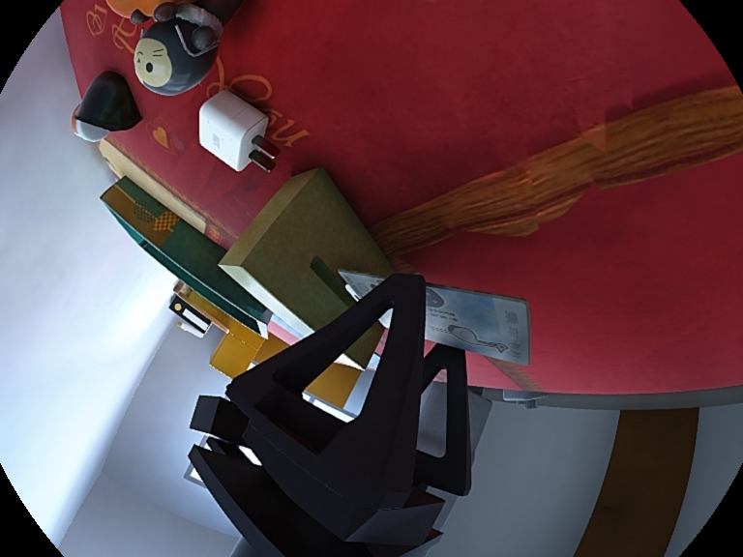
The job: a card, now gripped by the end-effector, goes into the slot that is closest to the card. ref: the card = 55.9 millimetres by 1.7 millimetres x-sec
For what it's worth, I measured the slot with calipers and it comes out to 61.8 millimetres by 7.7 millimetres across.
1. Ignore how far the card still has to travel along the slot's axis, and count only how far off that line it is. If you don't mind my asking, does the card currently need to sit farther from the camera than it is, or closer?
closer
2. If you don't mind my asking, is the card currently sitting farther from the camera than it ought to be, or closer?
farther
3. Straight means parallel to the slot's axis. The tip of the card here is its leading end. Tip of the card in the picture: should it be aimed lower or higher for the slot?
lower
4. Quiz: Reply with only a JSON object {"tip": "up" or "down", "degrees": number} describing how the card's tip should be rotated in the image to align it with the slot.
{"tip": "down", "degrees": 4}
